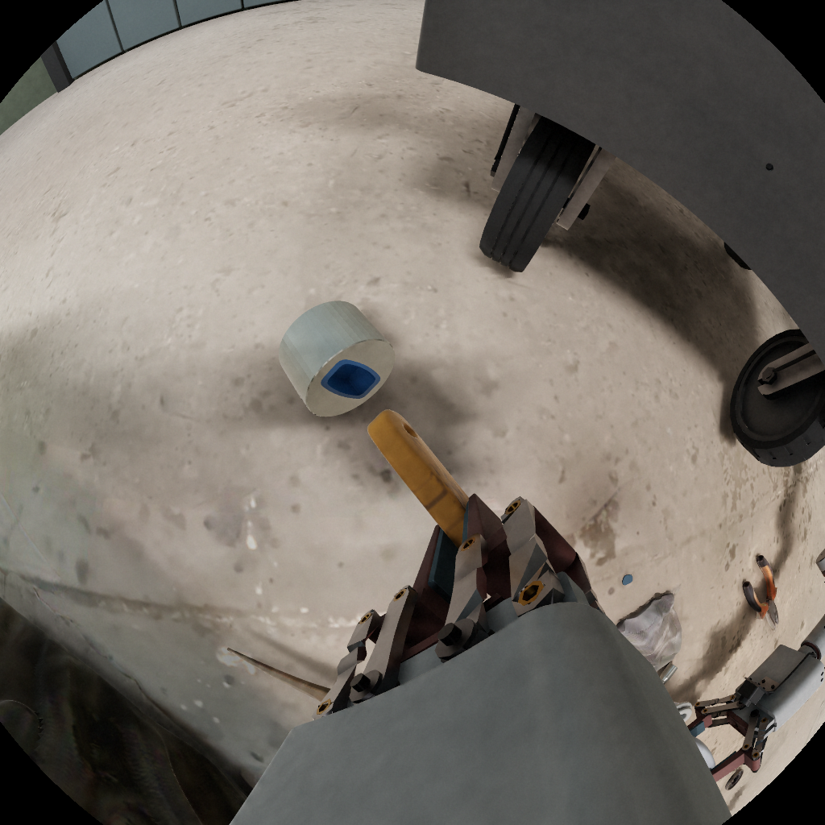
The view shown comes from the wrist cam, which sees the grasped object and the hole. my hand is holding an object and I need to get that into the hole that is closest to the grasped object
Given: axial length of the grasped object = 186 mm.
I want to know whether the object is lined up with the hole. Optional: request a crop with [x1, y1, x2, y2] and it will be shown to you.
[290, 320, 500, 530]
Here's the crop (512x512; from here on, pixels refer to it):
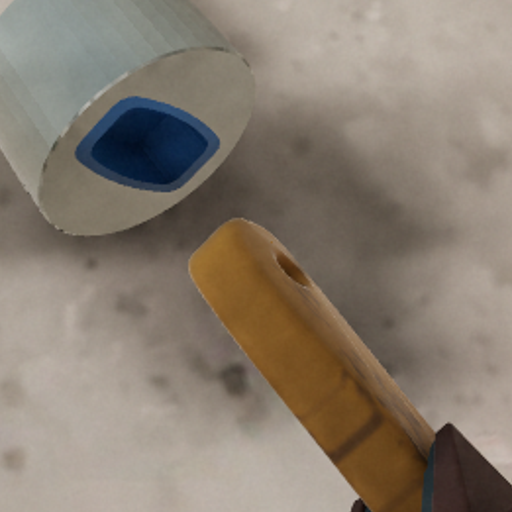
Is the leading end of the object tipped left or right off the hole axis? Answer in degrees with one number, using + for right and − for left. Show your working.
Leading end at [224, 241]
50 mm back along its center line: [355, 408]
If it were straight, that would be at [357, 409]
The difference has a component of 1.1 px left
At about 4.69 px/mm, that's 1.1 / 4.69 = 0.2 mm
Its tail end leans asin(0.2 / 50) = 0° that way
So: 0
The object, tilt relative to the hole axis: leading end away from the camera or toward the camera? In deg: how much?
3° away
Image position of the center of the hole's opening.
[152, 148]
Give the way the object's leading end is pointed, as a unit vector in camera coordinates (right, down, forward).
[-0.58, -0.70, 0.42]
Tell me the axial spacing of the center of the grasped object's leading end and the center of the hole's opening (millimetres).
32.1
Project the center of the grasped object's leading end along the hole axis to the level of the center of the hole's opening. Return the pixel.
[152, 148]
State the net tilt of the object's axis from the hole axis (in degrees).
3
